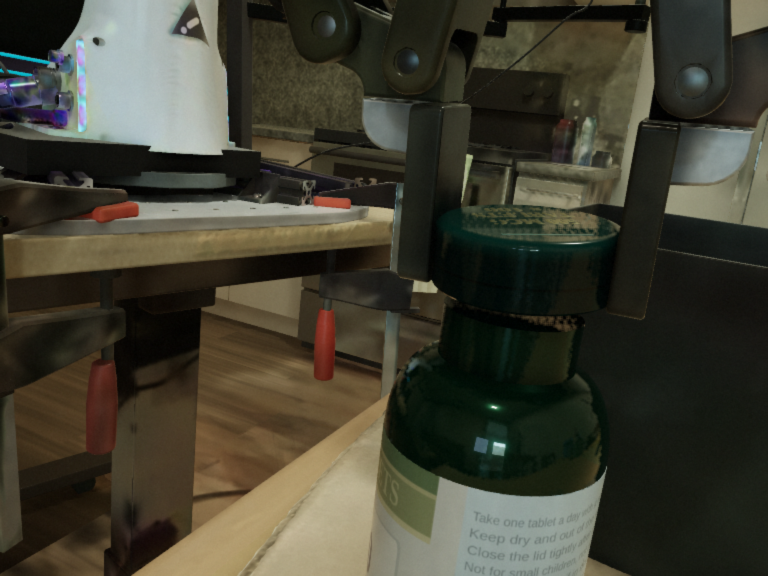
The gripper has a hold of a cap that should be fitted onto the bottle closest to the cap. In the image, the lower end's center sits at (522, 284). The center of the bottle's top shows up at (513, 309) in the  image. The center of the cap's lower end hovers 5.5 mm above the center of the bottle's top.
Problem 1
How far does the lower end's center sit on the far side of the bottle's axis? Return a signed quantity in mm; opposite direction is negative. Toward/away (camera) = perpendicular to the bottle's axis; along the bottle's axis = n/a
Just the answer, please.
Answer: 1.3
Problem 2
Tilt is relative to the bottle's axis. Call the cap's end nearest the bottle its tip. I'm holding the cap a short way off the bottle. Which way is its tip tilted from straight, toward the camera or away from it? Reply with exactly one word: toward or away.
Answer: away
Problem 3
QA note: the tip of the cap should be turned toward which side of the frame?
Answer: Left
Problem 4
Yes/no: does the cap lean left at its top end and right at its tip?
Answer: yes
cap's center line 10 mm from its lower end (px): (527, 240)
